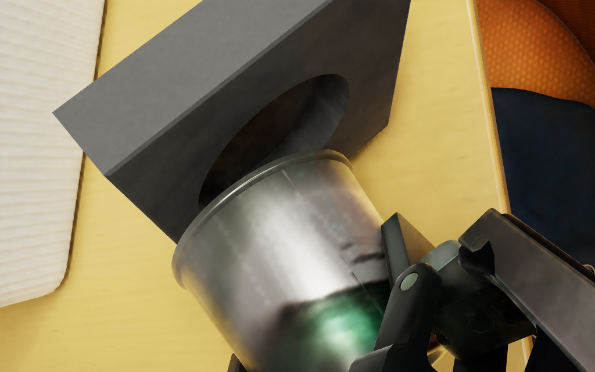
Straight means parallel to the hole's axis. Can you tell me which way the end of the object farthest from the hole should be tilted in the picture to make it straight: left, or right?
Right
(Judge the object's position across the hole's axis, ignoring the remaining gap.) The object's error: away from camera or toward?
Toward the camera.
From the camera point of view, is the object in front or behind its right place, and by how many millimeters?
In front, 6.7 mm
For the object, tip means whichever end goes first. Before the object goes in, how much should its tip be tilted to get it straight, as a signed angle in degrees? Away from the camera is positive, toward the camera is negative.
-9°
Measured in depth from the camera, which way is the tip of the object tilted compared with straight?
Away from the camera
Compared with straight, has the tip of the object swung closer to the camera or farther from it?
farther
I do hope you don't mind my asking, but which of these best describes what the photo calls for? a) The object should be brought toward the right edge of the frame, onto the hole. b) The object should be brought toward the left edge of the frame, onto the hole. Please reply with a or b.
a
